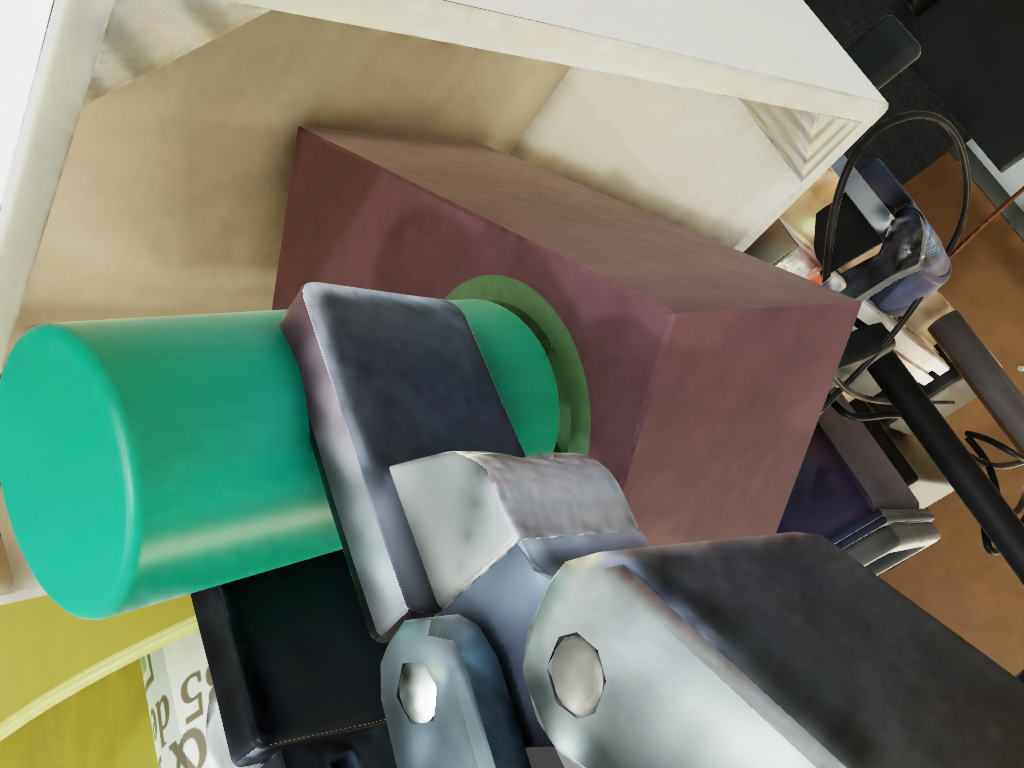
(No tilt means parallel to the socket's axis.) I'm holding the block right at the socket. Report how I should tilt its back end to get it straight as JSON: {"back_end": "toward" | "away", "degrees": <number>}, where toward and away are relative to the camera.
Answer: {"back_end": "away", "degrees": 6}

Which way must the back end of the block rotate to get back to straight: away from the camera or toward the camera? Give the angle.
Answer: Away from the camera, 6°

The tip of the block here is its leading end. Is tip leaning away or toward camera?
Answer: away

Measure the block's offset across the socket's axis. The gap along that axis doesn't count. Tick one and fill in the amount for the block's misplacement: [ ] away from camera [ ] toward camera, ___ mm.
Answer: Toward camera, 9 mm

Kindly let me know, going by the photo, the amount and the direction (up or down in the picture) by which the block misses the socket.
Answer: Up, 2 mm

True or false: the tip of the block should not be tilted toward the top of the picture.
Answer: True
